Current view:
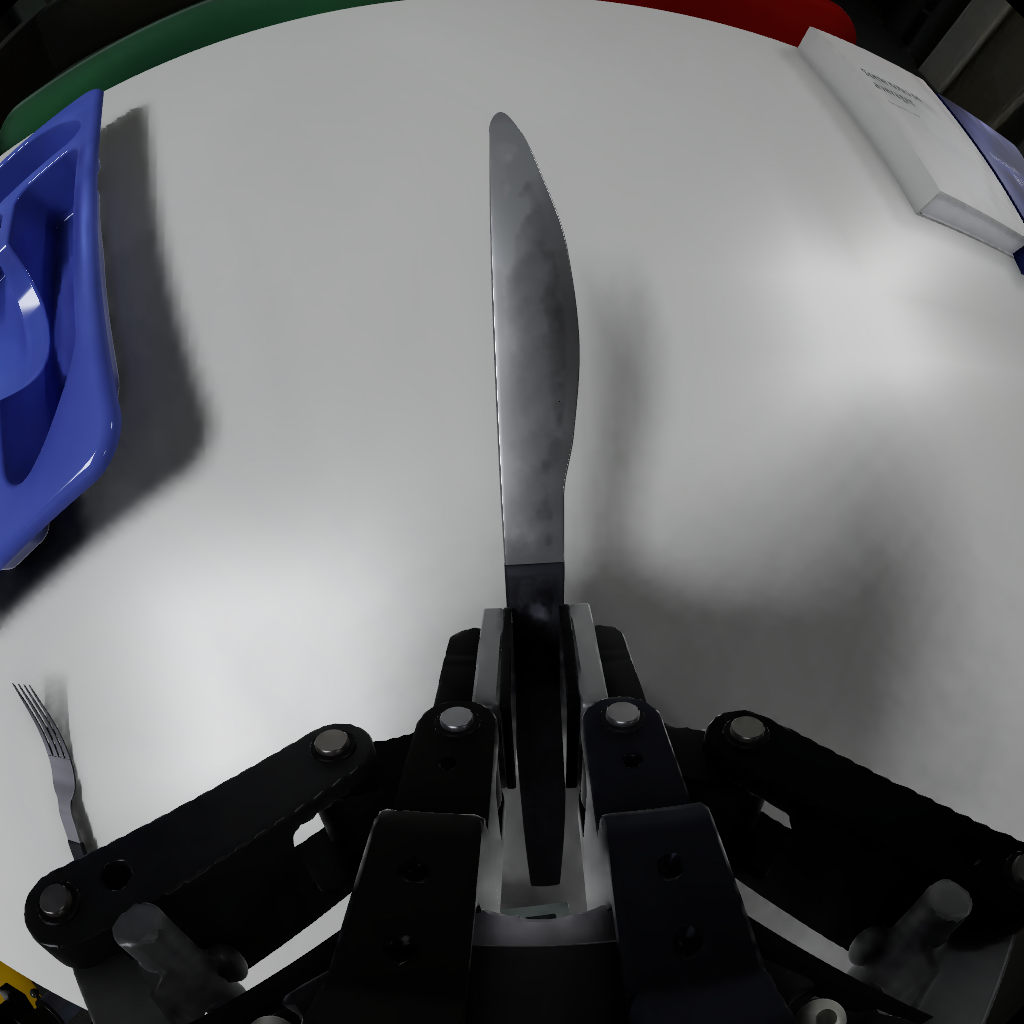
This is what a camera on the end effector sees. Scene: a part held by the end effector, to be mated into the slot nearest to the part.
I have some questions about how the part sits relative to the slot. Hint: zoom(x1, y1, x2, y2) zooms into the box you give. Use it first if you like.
zoom(520, 800, 690, 970)
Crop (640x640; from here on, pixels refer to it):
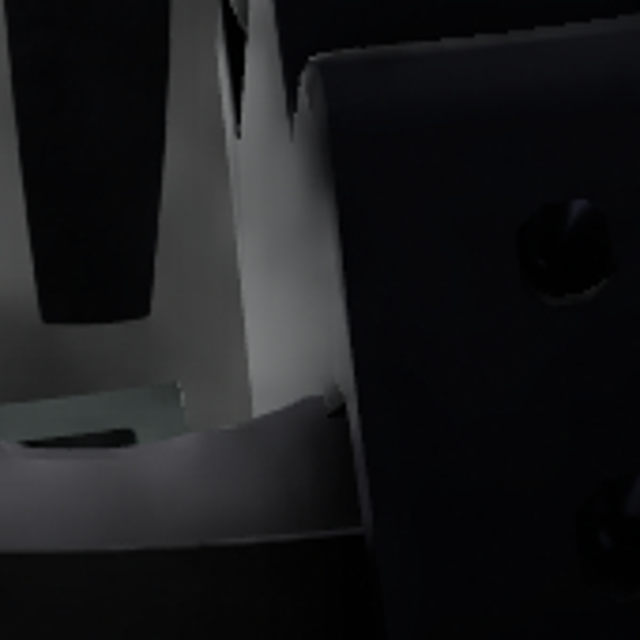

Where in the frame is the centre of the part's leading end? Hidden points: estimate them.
[95, 316]

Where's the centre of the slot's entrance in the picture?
[77, 456]

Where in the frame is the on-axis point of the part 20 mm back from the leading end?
[92, 182]

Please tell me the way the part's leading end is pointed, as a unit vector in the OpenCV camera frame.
[0.05, 0.98, 0.18]

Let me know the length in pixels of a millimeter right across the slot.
10.5

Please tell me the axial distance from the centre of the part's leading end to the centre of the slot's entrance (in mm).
25.5

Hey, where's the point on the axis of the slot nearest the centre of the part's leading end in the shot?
[71, 355]

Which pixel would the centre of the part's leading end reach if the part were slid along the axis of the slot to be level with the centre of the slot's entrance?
[97, 421]

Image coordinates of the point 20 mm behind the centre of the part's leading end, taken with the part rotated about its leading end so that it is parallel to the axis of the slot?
[92, 213]

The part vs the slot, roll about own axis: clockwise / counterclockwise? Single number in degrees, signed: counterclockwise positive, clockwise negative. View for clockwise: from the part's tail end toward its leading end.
-5

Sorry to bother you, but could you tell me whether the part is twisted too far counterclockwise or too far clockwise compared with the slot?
Clockwise

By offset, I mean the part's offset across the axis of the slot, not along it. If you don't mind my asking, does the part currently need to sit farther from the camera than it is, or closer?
closer

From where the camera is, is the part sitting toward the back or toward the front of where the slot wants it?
back

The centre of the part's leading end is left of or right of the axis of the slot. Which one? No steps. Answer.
right

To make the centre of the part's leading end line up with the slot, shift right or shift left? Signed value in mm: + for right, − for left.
-2.1

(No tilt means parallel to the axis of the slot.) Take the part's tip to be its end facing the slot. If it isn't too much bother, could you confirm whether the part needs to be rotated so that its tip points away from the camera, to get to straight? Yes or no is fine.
Yes

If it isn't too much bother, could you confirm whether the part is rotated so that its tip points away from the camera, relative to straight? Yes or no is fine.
No
